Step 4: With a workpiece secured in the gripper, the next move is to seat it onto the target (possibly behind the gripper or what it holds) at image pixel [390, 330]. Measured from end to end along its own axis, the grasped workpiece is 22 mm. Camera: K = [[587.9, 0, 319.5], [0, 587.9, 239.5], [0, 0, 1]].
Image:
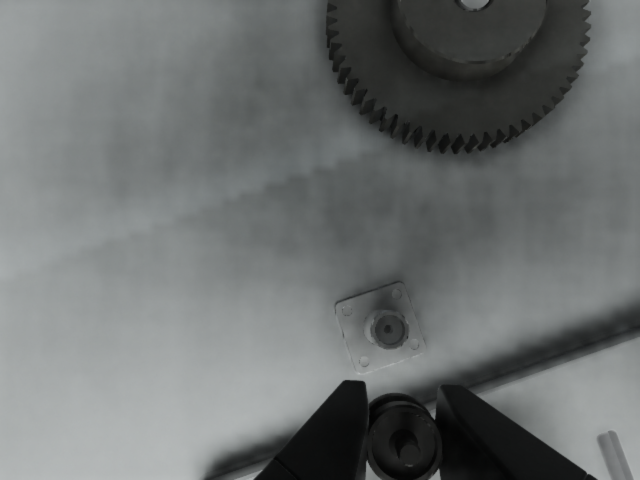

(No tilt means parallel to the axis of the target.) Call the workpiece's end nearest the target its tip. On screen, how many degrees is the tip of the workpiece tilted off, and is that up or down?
2°, down

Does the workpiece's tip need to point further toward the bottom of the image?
No

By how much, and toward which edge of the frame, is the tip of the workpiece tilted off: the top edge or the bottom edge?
2° toward the bottom edge

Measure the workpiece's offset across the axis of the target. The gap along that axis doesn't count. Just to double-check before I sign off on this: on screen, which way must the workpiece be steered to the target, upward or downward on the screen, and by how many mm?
Upward, 19.2 mm

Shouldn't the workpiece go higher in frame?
Yes

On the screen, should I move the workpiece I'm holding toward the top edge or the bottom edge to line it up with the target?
top

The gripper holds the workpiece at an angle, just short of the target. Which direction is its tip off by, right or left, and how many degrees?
Right, 3 degrees

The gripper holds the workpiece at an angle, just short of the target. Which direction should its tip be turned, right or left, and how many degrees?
Left, 3 degrees

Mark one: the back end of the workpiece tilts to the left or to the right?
left
